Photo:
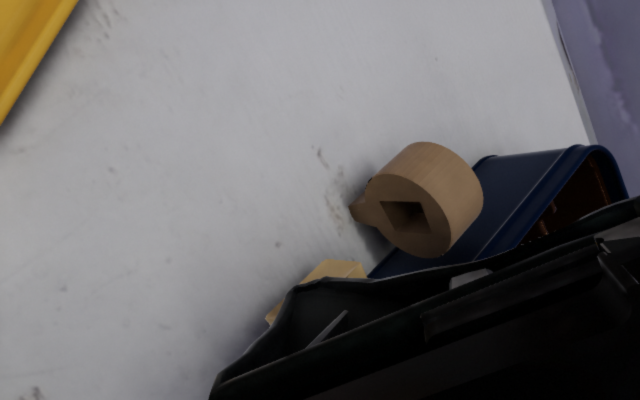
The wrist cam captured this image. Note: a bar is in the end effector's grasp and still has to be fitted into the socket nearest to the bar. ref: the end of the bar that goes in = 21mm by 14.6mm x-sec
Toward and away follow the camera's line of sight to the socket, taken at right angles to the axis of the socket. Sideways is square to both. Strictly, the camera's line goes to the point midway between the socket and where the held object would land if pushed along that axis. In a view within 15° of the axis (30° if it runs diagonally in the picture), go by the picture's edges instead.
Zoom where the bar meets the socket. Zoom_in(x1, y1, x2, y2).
zoom_in(270, 110, 470, 310)
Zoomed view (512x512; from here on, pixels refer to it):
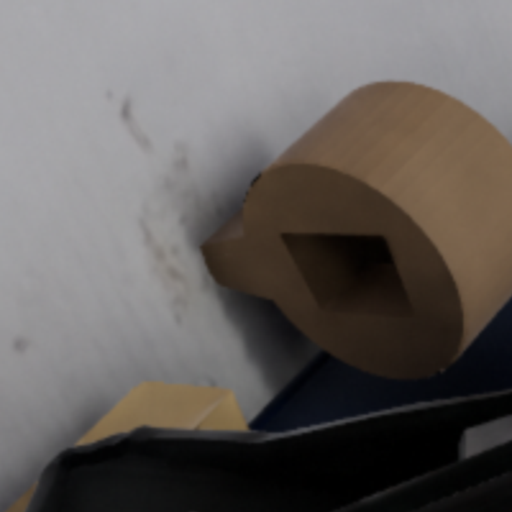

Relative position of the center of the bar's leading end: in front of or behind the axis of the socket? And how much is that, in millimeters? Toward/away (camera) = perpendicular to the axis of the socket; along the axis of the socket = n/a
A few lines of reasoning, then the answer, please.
Leading end at (207, 420), socket at (347, 274)
Gap along the axis ≈ 30.6 mm
Pushed straight in, it lands at (324, 302)
Its miss has a component of 36.4 px away from the viewer
Scale that way ≈ 3.69 px/mm
Offset = 36.4 / 3.69 = 9.9 mm
=> 9.9 mm behind

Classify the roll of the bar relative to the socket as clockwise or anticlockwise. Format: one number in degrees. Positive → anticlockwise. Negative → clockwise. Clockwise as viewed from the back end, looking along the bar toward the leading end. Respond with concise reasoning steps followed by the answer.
Across its leading end, its midline runs from (187, 382) to (227, 457)
Matched to the socket, that would run from (188, 382) to (226, 457)
So it's rolled about 1° anticlockwise
=> +1

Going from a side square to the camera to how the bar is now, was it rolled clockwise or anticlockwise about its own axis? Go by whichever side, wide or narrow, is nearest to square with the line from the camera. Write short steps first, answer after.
Across its leading end, its midline runs from (187, 382) to (227, 457)
Square to the camera, that would run from (173, 387) to (242, 454)
So it's rolled about 33° clockwise
=> clockwise

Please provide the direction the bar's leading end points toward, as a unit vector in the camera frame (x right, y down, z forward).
[0.63, -0.56, 0.53]

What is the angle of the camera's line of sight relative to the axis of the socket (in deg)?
53

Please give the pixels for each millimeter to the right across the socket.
6.4
